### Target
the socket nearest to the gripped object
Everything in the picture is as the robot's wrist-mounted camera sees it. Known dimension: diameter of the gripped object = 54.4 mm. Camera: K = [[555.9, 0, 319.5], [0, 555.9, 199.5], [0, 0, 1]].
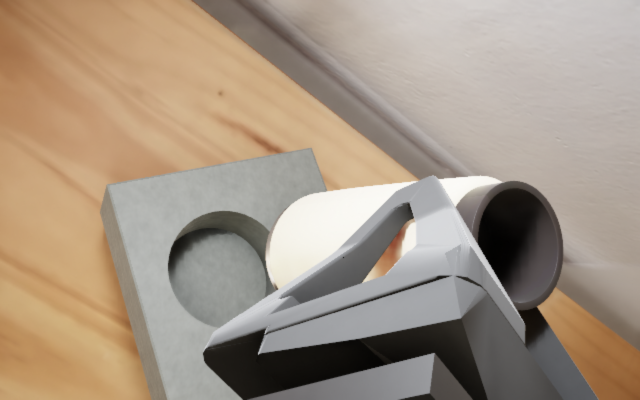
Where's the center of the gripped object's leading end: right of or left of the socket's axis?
right
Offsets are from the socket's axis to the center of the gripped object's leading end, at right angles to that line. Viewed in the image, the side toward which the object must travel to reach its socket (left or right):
Left
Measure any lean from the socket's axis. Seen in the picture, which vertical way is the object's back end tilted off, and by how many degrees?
Down, 12.6°
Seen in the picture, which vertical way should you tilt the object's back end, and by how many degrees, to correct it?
Up, 12.6°
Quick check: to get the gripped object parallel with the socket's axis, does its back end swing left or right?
left
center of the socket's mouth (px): (229, 267)
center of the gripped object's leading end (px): (319, 254)
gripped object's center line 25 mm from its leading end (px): (348, 253)
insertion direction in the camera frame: [-0.41, 0.34, 0.85]
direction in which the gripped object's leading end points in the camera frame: [-0.48, 0.11, 0.87]
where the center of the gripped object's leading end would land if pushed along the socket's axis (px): (289, 273)
